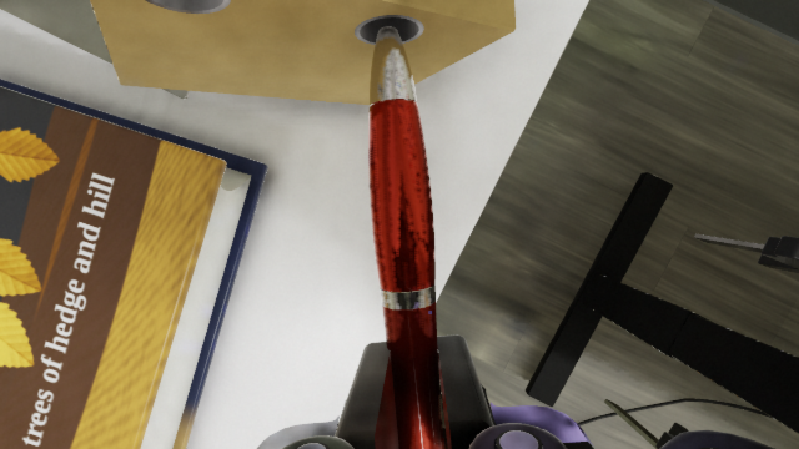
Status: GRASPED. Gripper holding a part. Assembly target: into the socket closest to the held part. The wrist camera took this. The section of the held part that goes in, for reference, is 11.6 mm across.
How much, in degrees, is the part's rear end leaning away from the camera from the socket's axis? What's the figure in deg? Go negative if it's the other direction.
1.4

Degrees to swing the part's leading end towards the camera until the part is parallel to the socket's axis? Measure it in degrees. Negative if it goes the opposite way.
-1.4

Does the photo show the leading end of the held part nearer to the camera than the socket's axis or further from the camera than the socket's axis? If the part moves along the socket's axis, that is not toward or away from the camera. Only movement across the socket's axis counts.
nearer

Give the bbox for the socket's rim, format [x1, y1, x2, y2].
[359, 17, 418, 43]

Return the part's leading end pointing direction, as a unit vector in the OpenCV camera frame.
[-0.08, -0.99, -0.08]

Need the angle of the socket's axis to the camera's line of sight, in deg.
67.0 degrees

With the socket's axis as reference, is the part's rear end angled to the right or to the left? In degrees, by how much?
right, 0.8 degrees

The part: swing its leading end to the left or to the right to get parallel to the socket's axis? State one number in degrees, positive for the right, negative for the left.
0.8

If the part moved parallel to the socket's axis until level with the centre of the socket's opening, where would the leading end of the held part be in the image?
(387, 26)

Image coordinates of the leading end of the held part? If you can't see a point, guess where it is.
(387, 29)

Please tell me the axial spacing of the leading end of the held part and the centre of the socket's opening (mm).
0.6 mm

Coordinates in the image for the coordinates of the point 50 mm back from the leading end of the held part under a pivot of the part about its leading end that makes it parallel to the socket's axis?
(403, 272)

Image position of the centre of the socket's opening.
(389, 31)
